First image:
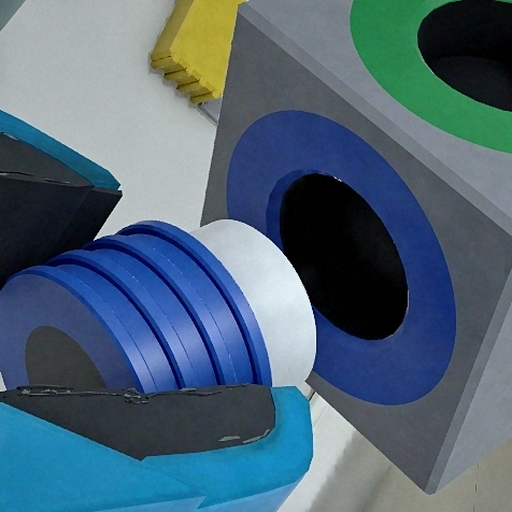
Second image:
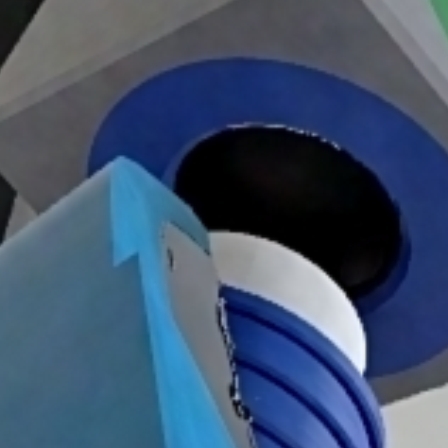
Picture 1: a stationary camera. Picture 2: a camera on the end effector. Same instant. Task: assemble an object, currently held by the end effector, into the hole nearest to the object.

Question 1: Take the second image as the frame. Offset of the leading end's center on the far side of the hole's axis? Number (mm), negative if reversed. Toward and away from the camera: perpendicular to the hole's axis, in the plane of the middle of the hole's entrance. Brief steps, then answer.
The second image: leading end at (244, 325), hole at (282, 226)
The first image: leading end at (255, 304), hole at (334, 261)
Let g be the gap along the axis, d the offset away from the second image's camera, and s the offset to the right in the second image
s ≈ -0.3 mm
In the second image it looks 13.4 mm out along the axis: 0.71 g + 0.7 d = 13.4
In the first image it looks -0.4 mm across the axis (down is positive): 0.92 d + 0.38 s = -0.4
Solving: g = 19.2 mm, d = -0.3 mm
Answer: -0.3
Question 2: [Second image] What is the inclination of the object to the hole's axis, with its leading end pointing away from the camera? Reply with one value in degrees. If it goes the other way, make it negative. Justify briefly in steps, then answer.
Leading end at (244, 325)
10 mm back along its center line: (225, 382)
If it were straight, that would be at (223, 385)
The difference has a component of 3.2 px closer to the camera
At about 5.35 px/mm, that's 3.2 / 5.35 = 0.6 mm
Its rear end leans asin(0.6 / 10) = 3° that way, so its leading end points farther from the camera
Answer: 3
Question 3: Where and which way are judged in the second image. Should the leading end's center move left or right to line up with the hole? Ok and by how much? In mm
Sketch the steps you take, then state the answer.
Leading end at (244, 325), hole at (282, 226)
Gap along the axis ≈ 19.0 mm
Pushed straight in, it lands at (280, 224)
Its miss has a component of 2.5 px left
Scale that way ≈ 7.27 px/mm
Offset = 2.5 / 7.27 = 0.3 mm
Answer: 0.3 mm right
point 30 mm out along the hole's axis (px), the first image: (209, 334)
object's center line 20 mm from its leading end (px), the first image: (165, 349)
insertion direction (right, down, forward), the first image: [0.67, -0.42, 0.61]
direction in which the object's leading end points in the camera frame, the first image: [0.68, -0.37, 0.63]
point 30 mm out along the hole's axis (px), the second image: (223, 393)
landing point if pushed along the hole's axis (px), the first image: (333, 260)
